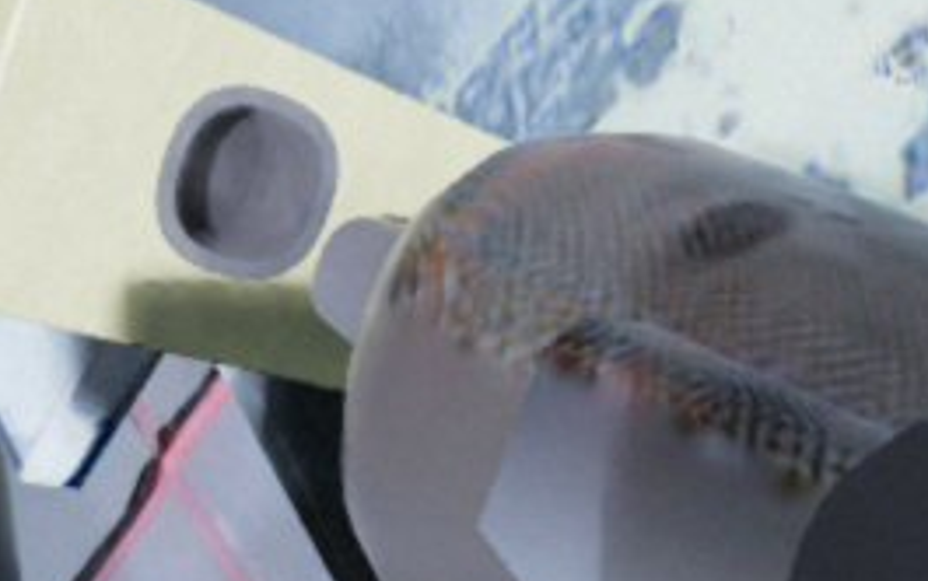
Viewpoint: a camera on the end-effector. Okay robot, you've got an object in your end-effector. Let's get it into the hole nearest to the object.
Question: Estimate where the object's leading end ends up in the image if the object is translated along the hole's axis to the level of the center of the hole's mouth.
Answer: (299, 242)

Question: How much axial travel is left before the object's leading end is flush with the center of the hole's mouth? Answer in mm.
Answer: 16.0 mm

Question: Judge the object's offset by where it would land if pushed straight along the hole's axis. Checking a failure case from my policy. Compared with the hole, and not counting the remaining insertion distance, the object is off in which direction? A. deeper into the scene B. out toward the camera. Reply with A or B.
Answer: A

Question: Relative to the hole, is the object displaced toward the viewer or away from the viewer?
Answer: Away from the viewer

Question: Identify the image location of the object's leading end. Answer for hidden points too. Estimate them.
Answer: (365, 275)

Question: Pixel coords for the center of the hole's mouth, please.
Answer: (251, 185)

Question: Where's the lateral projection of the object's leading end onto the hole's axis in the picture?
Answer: (319, 217)

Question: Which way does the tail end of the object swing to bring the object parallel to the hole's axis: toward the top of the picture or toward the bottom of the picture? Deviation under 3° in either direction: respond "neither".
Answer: neither

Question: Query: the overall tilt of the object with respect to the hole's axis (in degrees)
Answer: 1
